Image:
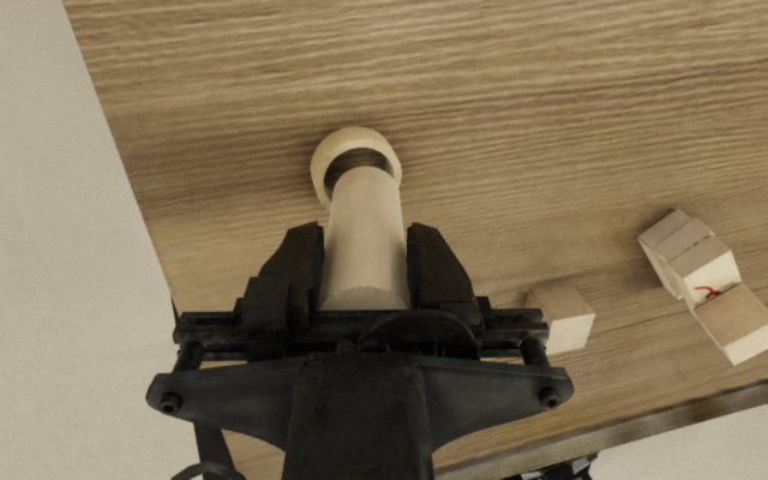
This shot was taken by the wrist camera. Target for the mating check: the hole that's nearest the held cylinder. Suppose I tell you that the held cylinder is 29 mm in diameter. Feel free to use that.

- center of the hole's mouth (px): (359, 180)
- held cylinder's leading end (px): (366, 196)
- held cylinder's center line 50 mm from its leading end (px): (365, 256)
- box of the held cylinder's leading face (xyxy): [332, 165, 399, 226]
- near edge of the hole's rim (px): (346, 151)
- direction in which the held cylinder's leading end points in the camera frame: [-0.02, -0.49, 0.87]
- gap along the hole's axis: 15 mm
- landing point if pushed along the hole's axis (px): (358, 180)
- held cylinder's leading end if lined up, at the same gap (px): (366, 197)

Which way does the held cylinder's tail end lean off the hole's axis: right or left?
left

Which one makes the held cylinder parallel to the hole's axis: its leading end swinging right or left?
left

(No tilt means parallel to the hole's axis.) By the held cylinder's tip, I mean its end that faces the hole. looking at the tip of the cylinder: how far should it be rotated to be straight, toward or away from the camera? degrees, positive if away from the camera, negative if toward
-10°

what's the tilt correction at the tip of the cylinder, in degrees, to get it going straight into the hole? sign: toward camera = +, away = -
+10°
